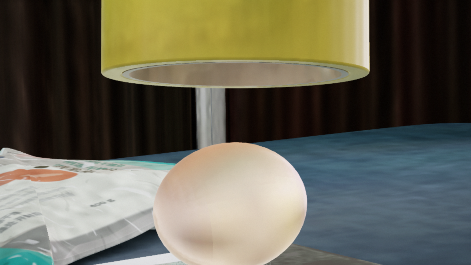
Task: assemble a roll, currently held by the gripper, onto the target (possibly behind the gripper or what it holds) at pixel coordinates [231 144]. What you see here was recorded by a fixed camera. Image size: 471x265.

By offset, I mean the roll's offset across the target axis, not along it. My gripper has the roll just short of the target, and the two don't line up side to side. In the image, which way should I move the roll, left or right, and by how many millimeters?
Left, 3 mm
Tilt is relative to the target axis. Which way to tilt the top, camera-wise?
Toward the camera.
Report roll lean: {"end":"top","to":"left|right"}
{"end":"top","to":"right"}
